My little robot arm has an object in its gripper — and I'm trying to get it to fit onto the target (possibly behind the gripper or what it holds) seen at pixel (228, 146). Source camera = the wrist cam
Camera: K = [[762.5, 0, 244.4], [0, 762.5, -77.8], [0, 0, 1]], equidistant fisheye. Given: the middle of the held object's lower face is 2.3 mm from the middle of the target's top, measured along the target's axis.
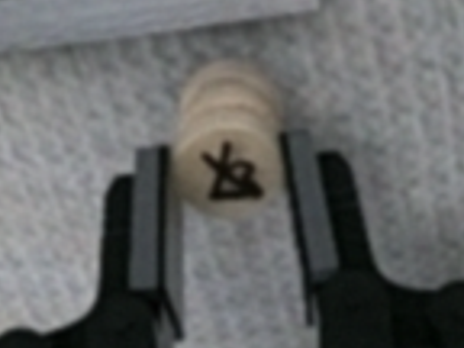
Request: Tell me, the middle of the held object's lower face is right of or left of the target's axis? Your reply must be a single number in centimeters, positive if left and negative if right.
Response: -0.01
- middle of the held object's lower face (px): (227, 151)
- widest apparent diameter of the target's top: 103 px
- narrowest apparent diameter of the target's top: 90 px
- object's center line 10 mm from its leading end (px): (227, 173)
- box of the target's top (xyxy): [177, 99, 279, 189]
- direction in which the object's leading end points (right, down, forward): [-0.03, -0.17, 0.98]
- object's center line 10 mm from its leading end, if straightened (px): (223, 173)
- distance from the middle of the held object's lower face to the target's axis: 0.03 cm
